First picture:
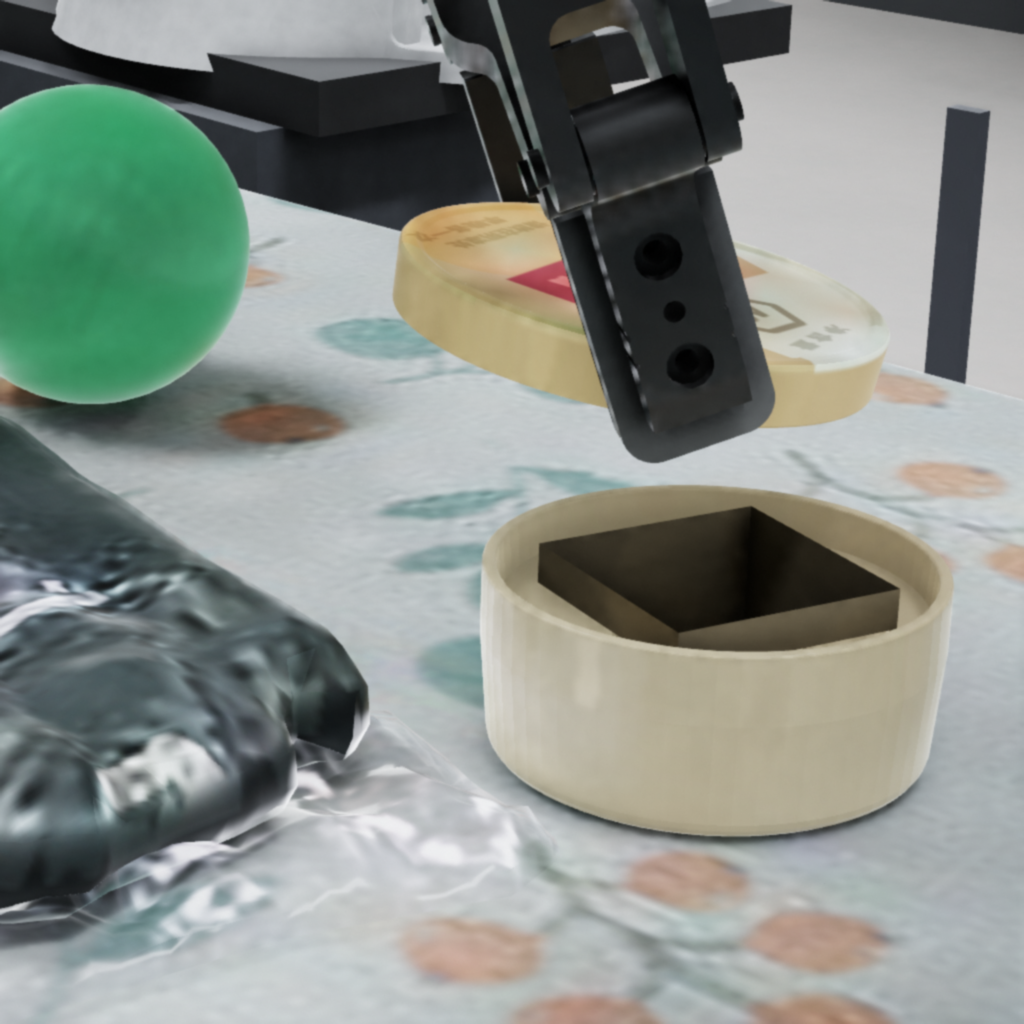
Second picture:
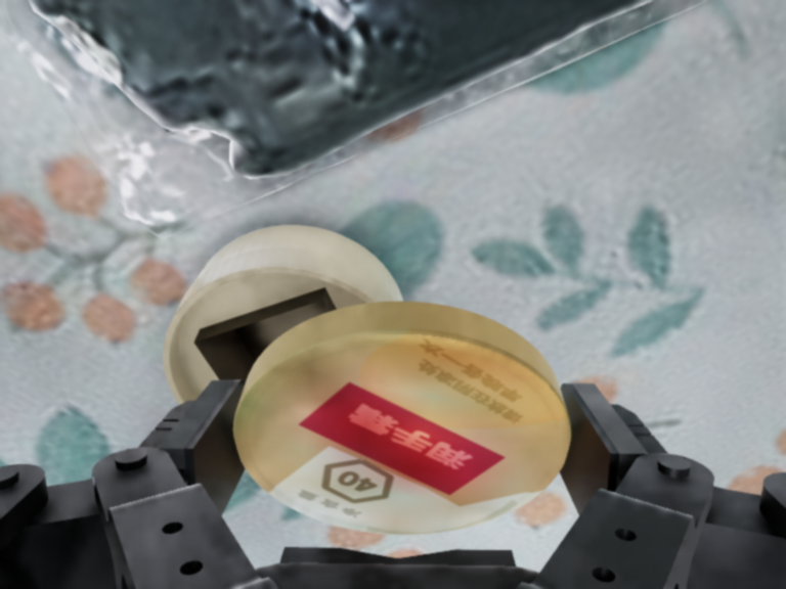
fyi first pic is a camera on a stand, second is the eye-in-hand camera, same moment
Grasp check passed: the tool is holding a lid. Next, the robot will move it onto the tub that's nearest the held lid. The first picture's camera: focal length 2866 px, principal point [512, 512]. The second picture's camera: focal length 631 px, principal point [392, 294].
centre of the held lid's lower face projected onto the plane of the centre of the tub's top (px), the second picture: [400, 352]
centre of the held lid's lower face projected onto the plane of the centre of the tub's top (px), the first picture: [625, 492]
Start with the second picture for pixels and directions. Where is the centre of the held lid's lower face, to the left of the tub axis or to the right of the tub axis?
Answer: right
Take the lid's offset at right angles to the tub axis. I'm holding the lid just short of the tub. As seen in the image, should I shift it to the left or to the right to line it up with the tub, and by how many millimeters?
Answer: To the left, 29.6 mm
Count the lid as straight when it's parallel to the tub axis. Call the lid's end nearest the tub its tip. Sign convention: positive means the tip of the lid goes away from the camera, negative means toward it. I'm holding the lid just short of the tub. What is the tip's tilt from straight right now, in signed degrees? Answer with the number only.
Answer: -9
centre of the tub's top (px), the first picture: [717, 563]
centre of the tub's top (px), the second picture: [288, 374]
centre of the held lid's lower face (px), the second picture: [401, 416]
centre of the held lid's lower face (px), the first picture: [632, 339]
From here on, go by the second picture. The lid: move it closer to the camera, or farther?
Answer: Farther
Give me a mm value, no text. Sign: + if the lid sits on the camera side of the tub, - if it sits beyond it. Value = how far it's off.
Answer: 11.1
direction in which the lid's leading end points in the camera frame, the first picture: [-0.19, 0.92, 0.34]
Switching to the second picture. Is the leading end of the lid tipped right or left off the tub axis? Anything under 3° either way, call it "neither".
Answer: neither
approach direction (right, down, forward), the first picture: [-0.03, 0.94, 0.35]
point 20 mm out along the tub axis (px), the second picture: [277, 426]
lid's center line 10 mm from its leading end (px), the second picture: [401, 452]
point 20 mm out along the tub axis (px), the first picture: [725, 432]
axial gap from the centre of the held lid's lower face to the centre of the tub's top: 24.6 mm
